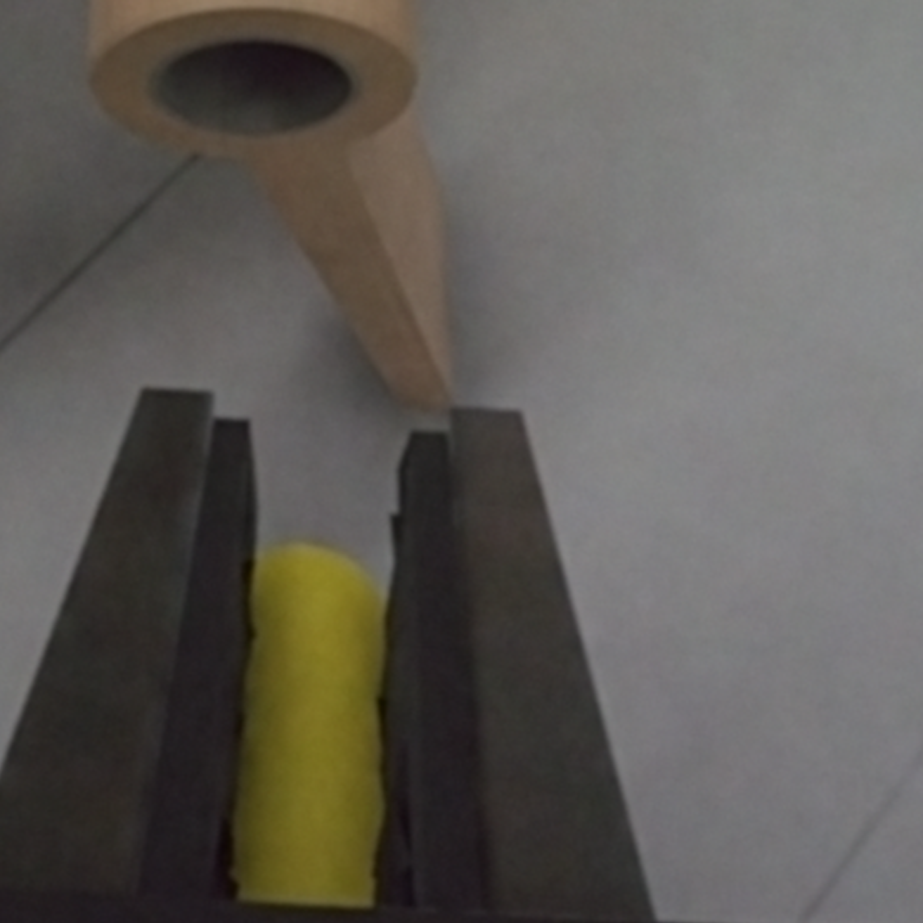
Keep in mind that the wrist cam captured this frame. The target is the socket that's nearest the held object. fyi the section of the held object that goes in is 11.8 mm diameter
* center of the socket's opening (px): (254, 88)
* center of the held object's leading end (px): (298, 552)
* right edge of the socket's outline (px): (353, 88)
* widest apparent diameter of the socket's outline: 195 px
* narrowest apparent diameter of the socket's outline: 92 px
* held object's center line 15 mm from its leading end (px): (302, 808)
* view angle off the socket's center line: 62°
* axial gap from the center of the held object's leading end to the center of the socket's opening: 30.1 mm
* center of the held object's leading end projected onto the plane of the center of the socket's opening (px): (292, 99)
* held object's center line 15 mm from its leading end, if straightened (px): (301, 815)
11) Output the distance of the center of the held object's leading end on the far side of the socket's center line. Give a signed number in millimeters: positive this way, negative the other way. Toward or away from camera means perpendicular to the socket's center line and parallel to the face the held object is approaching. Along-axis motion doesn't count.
1.6
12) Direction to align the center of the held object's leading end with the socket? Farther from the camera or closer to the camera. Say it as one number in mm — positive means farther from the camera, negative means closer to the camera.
-1.6
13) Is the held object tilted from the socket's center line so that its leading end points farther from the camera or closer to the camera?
farther
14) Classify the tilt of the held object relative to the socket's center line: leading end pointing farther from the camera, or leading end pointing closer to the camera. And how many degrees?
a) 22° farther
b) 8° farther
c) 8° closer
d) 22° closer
b
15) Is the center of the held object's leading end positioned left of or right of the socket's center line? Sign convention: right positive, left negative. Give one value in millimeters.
2.5
